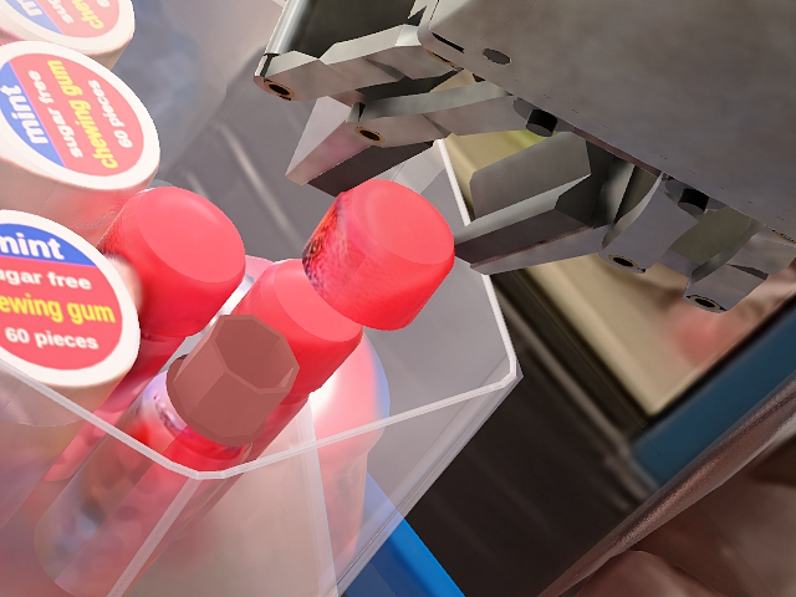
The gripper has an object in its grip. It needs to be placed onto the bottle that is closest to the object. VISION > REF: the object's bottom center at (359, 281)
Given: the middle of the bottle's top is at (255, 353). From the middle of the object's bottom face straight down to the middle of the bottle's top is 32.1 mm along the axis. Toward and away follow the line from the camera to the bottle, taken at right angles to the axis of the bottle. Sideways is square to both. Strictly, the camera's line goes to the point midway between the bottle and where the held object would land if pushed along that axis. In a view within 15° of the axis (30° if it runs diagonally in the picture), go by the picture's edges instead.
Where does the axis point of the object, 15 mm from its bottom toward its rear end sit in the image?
(393, 235)
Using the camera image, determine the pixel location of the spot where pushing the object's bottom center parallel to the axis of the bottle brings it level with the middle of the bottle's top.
(285, 367)
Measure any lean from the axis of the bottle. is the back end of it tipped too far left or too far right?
left
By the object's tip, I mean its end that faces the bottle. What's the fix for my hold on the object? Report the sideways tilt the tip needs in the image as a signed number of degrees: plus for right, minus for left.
-4.5°
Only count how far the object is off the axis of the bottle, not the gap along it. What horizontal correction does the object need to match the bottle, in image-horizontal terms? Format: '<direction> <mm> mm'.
left 7.3 mm
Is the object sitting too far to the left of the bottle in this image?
No
